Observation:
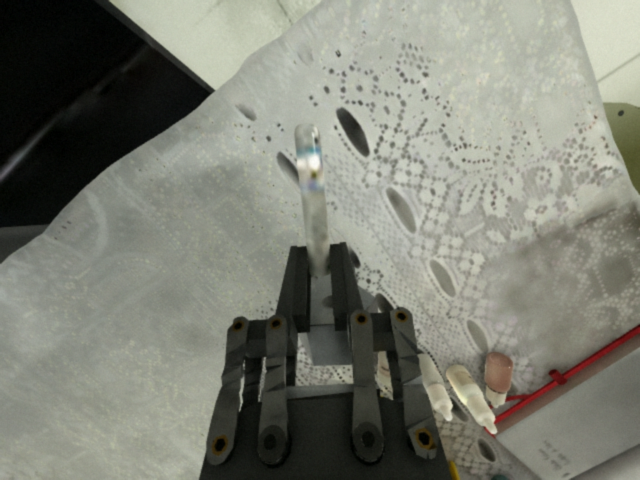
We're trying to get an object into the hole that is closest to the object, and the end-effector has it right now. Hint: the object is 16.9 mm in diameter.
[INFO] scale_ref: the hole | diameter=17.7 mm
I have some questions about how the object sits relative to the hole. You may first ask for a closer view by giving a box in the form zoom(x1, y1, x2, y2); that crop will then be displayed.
zoom(240, 170, 420, 350)
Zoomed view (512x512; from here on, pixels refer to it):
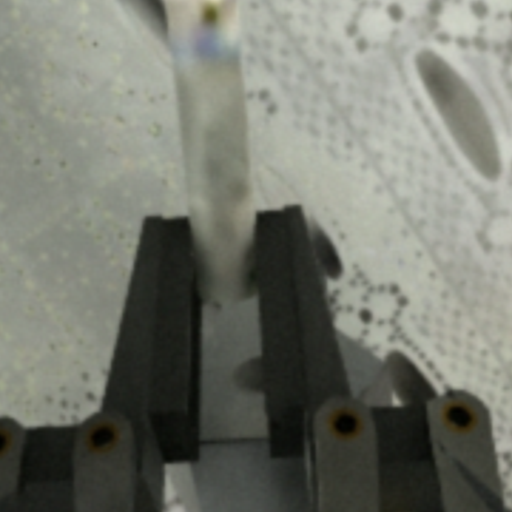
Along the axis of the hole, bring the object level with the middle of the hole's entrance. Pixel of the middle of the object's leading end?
(244, 371)
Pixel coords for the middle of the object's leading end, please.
(229, 287)
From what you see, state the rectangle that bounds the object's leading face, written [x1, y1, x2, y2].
[197, 273, 262, 303]
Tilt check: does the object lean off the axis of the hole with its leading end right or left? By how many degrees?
left, 4 degrees
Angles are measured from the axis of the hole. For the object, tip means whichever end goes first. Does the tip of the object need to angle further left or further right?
Further right
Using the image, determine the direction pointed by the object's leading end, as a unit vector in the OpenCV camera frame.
[0.09, 0.94, 0.33]
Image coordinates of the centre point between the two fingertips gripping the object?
(226, 248)
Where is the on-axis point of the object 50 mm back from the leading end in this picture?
(210, 96)
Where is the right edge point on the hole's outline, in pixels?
(297, 366)
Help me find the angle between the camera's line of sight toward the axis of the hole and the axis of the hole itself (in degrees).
60 degrees
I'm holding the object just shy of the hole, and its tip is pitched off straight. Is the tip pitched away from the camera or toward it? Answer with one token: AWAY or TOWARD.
AWAY
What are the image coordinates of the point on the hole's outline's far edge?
(261, 356)
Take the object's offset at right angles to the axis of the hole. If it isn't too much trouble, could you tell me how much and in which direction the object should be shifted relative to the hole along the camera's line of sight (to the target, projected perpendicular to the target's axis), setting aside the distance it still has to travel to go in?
2.4 mm toward the camera
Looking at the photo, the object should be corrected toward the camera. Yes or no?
Yes
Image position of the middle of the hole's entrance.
(264, 372)
